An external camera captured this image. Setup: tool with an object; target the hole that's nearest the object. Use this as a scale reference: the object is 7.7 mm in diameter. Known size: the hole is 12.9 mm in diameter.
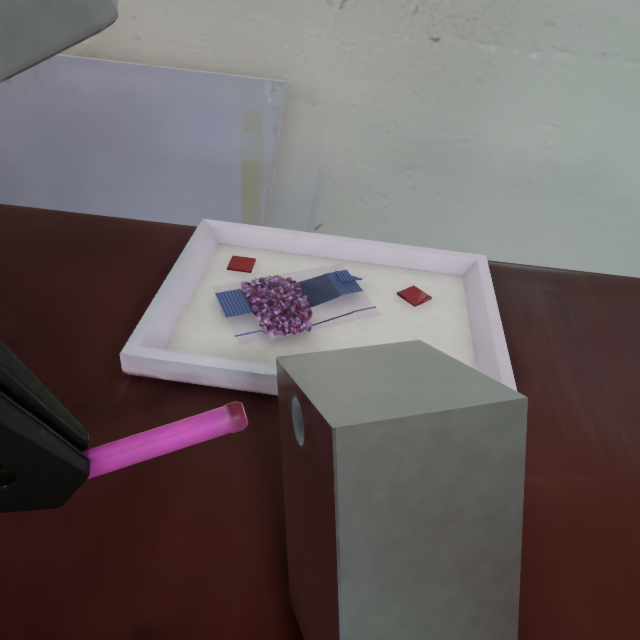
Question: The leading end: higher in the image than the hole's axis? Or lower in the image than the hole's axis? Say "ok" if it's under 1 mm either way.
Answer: higher

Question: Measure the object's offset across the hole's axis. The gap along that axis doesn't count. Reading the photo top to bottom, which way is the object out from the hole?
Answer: Toward the top

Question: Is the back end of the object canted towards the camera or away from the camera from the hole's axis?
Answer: away

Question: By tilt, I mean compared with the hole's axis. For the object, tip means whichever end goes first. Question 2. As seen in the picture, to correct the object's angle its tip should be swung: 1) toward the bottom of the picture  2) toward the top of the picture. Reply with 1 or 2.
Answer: 1

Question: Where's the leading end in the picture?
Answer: (245, 413)

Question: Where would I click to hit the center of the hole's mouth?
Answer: (297, 420)

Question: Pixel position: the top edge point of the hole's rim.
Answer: (294, 396)

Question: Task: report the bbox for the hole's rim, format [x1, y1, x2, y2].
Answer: [291, 396, 304, 445]

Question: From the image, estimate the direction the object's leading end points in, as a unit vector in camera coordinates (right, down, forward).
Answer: [0.95, -0.29, 0.11]

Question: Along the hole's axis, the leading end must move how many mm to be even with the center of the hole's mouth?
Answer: 13.4 mm

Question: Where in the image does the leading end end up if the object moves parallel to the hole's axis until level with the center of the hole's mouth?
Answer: (294, 406)
